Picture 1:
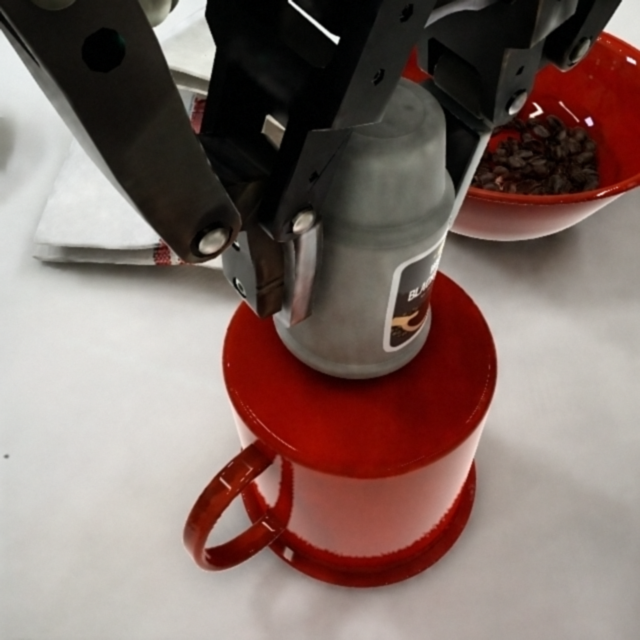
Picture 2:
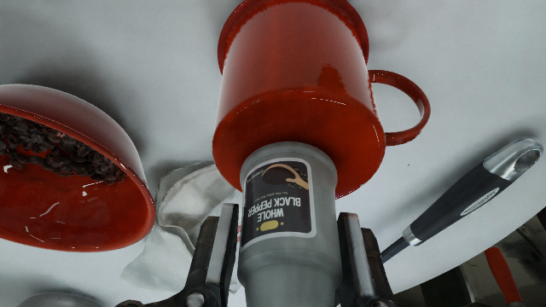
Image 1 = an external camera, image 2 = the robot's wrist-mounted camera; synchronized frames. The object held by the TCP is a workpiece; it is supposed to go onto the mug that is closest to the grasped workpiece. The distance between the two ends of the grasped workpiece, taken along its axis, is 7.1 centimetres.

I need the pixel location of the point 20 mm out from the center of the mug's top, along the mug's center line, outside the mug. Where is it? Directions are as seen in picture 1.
(363,297)

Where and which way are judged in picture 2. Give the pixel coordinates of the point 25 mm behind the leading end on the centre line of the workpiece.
(288,220)

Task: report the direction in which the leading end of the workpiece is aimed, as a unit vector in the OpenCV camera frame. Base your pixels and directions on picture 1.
[-0.03, 0.57, 0.82]

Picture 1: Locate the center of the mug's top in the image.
(360,342)

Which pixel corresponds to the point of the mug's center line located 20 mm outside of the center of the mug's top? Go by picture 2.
(298,196)

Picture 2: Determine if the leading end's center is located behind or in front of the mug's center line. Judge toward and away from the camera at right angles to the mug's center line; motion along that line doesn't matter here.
behind

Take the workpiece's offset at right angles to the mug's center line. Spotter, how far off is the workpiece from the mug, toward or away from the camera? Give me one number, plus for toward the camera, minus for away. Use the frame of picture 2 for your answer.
-7.8 mm

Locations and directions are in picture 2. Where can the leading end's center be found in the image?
(288,176)

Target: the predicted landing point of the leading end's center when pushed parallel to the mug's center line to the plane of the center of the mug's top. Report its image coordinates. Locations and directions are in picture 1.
(350,319)

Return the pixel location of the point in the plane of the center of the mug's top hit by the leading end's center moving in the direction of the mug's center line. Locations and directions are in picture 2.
(288,171)

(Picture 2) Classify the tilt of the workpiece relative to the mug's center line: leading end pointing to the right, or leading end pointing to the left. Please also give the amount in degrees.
1° left

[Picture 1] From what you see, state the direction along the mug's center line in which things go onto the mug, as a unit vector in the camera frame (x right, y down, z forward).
[0.01, 0.61, 0.79]

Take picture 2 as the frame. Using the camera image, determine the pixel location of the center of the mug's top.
(297,160)

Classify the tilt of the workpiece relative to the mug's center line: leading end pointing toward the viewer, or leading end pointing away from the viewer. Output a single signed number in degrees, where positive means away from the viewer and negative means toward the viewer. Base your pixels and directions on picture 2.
4

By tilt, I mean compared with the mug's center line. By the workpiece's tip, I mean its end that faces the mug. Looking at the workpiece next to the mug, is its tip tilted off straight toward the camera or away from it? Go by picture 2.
Its tip is tilted off away from the camera.

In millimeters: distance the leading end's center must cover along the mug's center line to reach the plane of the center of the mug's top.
2.8 mm

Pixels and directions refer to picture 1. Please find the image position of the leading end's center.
(350,313)

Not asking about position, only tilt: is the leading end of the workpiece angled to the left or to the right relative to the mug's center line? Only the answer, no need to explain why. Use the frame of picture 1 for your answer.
left
